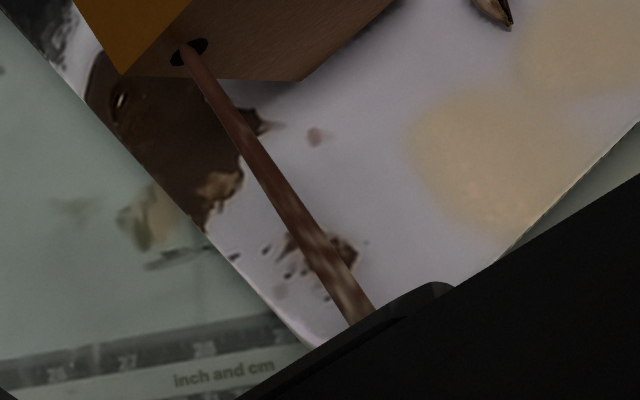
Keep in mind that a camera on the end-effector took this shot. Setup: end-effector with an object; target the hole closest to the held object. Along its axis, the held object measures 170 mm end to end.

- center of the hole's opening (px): (189,52)
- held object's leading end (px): (182,45)
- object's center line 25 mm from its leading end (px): (256,156)
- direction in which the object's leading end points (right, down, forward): [-0.55, -0.83, 0.07]
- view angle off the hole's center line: 66°
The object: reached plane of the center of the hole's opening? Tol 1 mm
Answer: yes
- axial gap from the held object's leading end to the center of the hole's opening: 1 mm
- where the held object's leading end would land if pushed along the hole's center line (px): (180,42)
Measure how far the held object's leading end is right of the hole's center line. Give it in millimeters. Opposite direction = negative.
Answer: 0
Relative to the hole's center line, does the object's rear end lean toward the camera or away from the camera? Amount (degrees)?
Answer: 4° away
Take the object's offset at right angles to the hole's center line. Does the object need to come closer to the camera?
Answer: No.
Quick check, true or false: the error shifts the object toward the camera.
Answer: True
